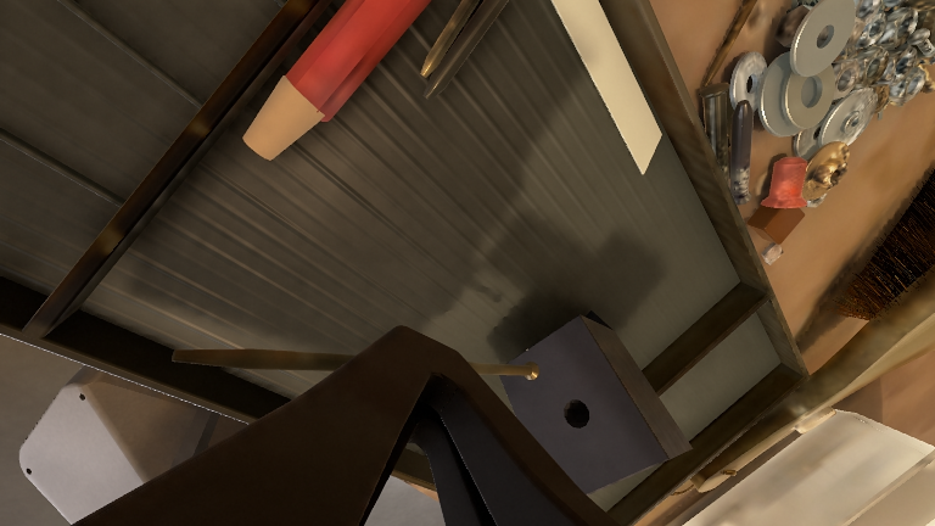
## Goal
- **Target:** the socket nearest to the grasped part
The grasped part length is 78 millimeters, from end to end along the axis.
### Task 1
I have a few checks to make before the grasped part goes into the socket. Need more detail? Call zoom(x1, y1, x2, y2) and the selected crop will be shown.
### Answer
zoom(460, 280, 650, 470)
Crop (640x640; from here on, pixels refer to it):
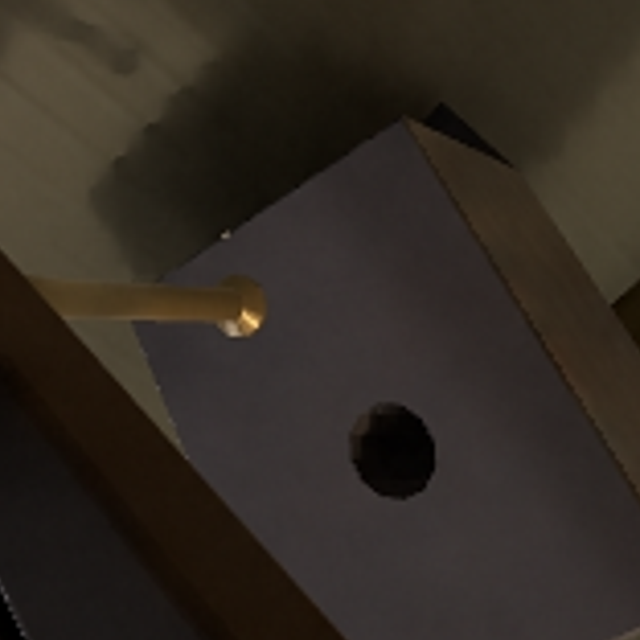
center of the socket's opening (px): [391, 450]
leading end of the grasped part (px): [244, 305]
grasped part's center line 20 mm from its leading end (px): [93, 300]

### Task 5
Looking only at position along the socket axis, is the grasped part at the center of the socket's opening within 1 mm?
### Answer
no
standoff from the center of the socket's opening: 0.0099 m
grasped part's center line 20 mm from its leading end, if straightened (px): [99, 282]
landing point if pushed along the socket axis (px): [301, 315]

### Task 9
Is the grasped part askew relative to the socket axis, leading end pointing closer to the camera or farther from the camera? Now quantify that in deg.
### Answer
closer, 1°

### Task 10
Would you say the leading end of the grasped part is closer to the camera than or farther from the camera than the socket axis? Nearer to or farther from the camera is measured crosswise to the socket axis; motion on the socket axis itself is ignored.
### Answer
farther

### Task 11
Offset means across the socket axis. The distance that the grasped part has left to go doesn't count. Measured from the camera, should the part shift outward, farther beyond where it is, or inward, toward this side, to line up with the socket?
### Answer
Inward

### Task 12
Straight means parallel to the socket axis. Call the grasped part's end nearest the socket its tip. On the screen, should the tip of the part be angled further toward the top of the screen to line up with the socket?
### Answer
No

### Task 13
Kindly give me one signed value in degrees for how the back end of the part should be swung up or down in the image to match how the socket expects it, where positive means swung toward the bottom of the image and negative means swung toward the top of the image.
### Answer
-3°

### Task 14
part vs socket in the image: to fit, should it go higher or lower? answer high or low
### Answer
low
